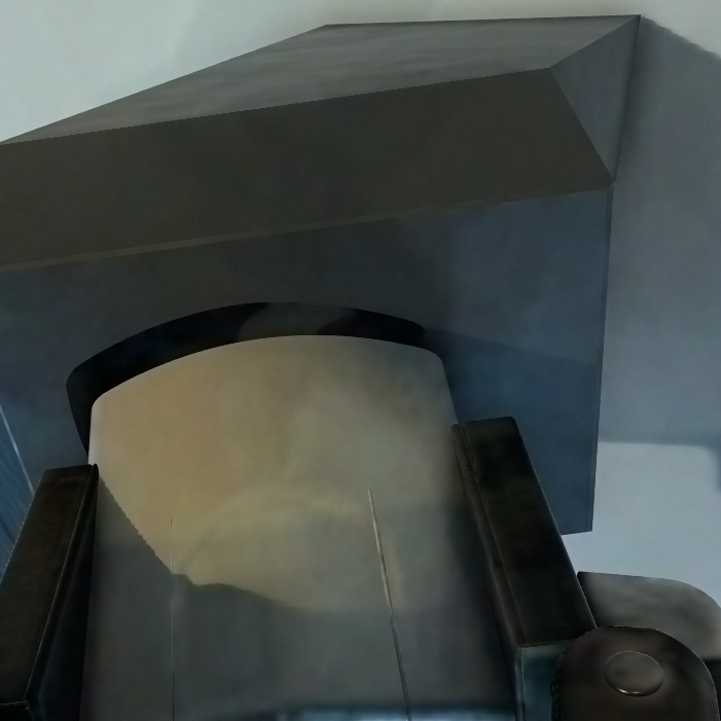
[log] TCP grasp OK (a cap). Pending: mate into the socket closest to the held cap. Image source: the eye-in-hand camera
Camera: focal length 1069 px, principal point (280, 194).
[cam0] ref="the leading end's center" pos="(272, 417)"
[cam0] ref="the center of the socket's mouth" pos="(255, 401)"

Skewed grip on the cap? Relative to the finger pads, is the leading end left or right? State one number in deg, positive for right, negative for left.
-1
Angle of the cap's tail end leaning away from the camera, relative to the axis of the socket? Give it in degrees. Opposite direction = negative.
5
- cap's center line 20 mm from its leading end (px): (283, 555)
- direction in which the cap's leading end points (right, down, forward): [-0.07, -0.63, 0.78]
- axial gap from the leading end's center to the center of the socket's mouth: 3.0 mm
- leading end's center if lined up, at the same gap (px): (256, 418)
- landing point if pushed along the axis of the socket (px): (271, 400)
